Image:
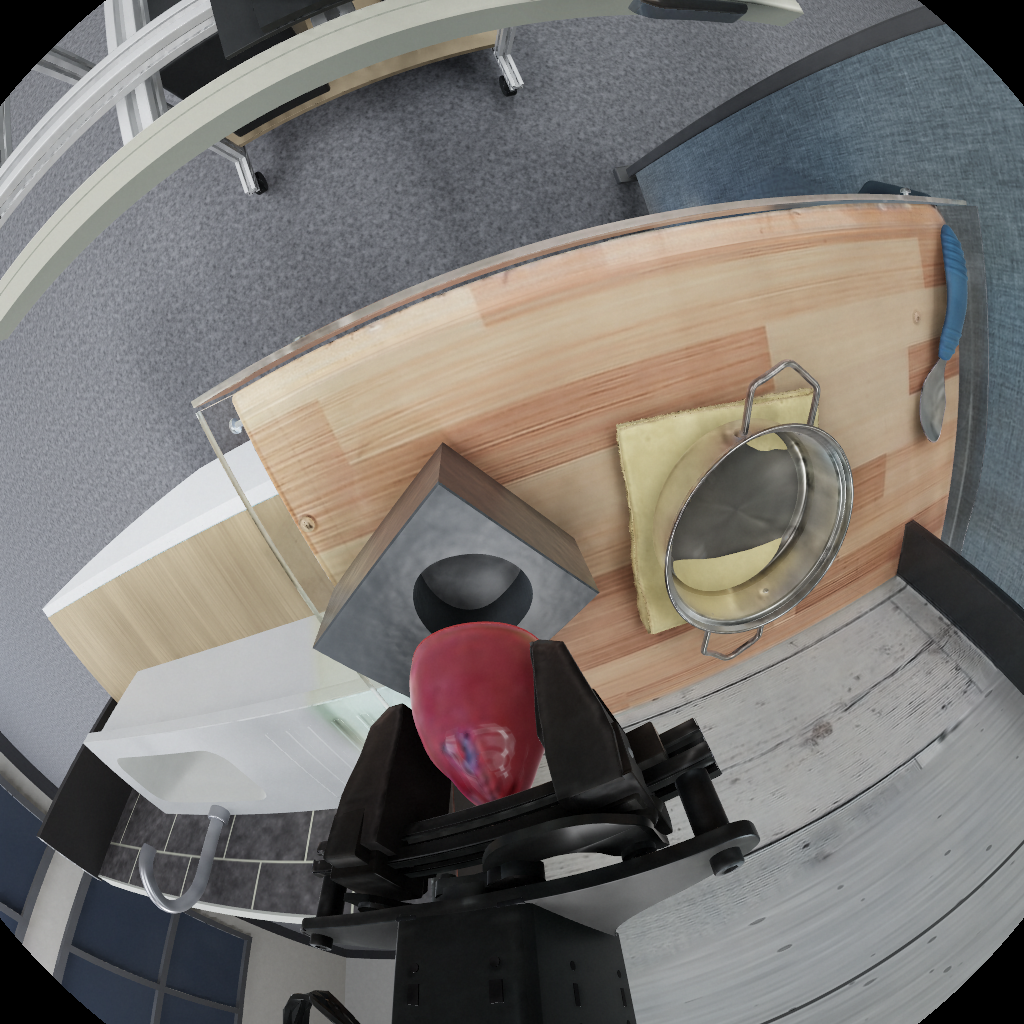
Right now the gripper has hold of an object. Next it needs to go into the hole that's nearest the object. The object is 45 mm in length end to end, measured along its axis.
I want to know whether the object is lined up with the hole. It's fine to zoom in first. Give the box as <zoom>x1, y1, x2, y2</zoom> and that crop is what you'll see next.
<zoom>320, 480, 700, 860</zoom>
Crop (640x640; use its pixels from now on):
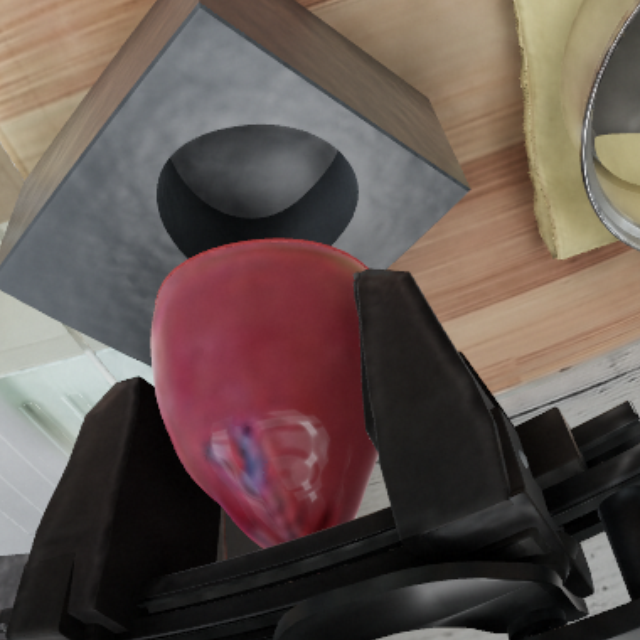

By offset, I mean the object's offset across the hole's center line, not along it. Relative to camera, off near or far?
Far

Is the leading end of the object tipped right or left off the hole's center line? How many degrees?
0°

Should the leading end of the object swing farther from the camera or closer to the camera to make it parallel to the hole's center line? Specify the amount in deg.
Farther, 1°
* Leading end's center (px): [269, 325]
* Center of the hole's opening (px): [256, 210]
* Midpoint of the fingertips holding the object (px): [280, 370]
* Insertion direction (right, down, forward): [-0.11, -0.43, 0.89]
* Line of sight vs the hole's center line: 38°
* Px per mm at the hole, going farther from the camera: 3.7
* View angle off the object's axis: 48°
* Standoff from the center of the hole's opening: 31.7 mm
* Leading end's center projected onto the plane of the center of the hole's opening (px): [261, 218]
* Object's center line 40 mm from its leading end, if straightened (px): [285, 518]
